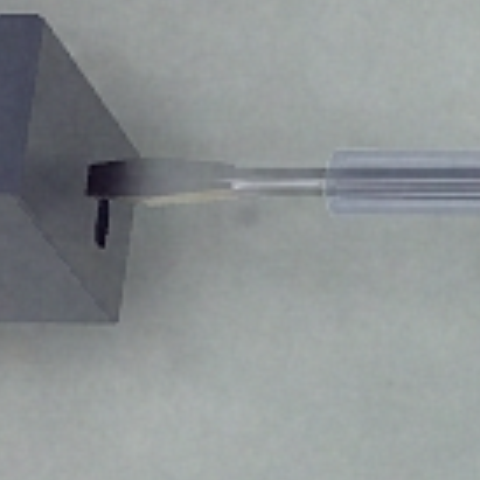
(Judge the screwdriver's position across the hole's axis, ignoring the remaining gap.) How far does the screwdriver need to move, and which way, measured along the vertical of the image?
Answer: 4 mm toward the bottom
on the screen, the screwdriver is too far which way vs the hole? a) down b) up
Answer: b
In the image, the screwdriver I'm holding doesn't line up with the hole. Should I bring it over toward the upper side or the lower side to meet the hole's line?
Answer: lower
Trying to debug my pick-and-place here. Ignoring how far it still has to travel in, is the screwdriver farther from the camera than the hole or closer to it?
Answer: Closer
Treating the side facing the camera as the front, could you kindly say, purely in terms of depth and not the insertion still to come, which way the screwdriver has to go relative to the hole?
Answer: Toward the back
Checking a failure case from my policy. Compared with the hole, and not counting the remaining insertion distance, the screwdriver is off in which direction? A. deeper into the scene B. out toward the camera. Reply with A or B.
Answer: B
